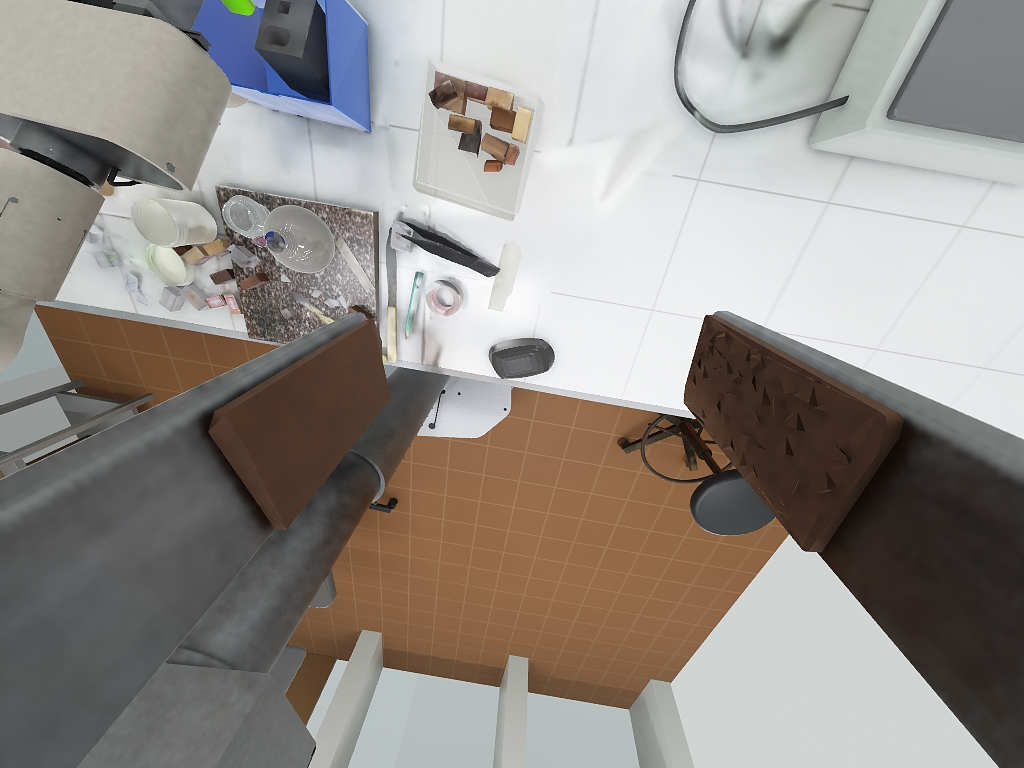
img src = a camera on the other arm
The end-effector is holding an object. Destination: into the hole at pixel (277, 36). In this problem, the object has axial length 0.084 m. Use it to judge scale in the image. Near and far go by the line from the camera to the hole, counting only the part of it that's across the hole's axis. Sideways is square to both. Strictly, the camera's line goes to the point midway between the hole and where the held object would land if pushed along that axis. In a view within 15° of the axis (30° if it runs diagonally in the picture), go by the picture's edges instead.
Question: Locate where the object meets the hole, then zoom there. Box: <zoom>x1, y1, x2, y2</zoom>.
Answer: <zoom>200, 0, 300, 100</zoom>
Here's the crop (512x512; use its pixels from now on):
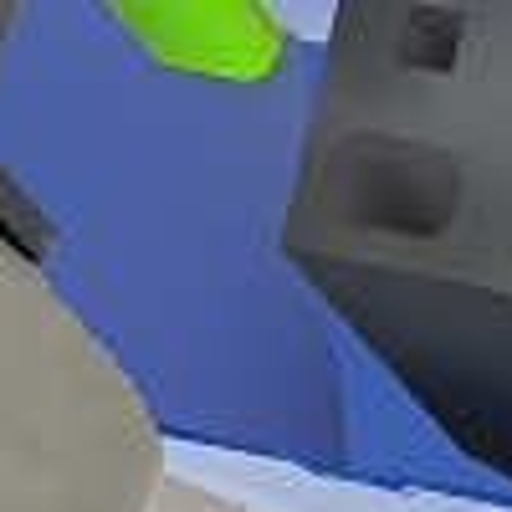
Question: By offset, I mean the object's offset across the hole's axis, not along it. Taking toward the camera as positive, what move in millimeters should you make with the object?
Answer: 10.4 mm
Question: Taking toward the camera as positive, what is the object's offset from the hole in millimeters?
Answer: -10.4 mm
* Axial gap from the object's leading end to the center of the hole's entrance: 21.5 mm
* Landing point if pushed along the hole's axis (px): [334, 175]
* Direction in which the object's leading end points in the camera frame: [0.11, -0.02, 0.99]
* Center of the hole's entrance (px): [396, 185]
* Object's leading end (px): [223, 41]
